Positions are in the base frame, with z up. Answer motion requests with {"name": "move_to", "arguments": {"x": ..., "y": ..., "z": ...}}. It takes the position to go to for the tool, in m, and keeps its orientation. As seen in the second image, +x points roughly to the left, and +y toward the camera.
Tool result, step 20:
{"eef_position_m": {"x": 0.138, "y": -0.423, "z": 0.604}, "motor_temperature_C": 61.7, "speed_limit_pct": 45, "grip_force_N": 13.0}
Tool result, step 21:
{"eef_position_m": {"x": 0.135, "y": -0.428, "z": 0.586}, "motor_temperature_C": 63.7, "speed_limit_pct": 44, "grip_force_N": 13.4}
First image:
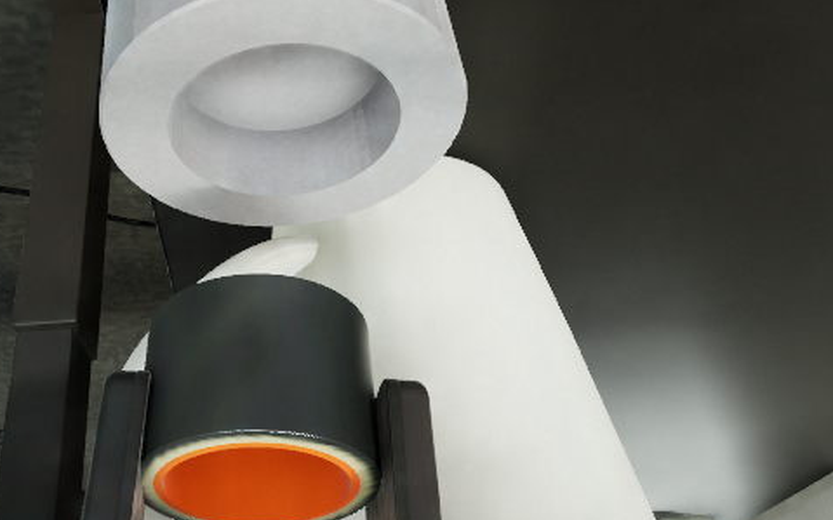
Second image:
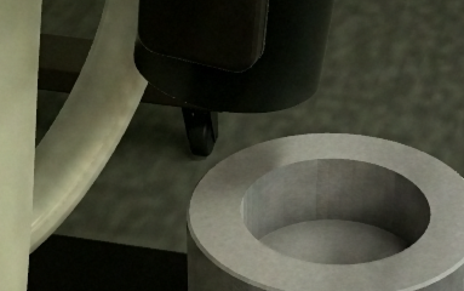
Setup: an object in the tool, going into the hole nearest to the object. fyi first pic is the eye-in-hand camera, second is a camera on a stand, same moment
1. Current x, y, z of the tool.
{"x": 0.135, "y": -0.428, "z": 0.586}
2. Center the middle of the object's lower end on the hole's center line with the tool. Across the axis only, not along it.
{"name": "move_to", "arguments": {"x": 0.112, "y": -0.421, "z": 0.586}}
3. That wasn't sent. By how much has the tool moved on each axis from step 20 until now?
{"x": -0.003, "y": -0.005, "z": -0.018}
